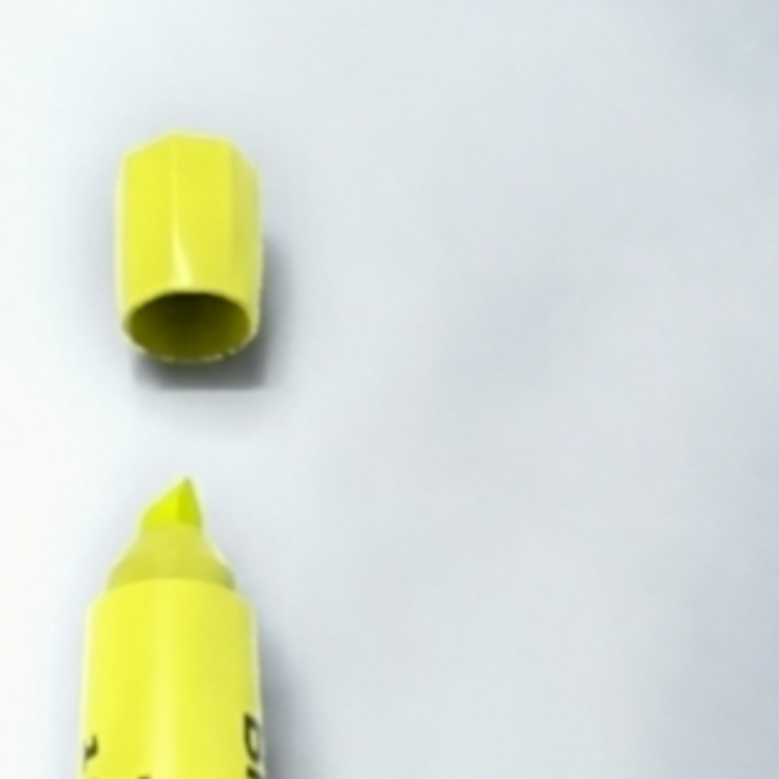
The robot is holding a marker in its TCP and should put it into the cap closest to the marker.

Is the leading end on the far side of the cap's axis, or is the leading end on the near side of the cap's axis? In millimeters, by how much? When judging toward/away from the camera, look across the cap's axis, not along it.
Near side, 4.4 mm
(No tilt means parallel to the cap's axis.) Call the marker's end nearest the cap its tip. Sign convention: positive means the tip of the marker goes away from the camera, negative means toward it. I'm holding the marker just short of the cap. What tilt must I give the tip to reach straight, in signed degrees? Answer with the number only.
-9
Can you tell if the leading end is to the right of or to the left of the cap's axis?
Left
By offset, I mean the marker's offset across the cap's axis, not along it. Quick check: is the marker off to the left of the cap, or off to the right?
It's off to the left.
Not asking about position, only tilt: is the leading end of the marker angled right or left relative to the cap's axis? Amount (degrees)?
Right, 1 deg
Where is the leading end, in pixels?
(175, 483)
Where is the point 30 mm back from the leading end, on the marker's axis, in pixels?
(176, 752)
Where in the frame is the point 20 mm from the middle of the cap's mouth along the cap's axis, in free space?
(192, 478)
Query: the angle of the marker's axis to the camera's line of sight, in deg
55 deg
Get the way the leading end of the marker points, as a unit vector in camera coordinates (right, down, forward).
[-0.02, -0.63, 0.78]
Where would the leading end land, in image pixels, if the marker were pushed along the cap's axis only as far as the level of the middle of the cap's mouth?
(173, 305)
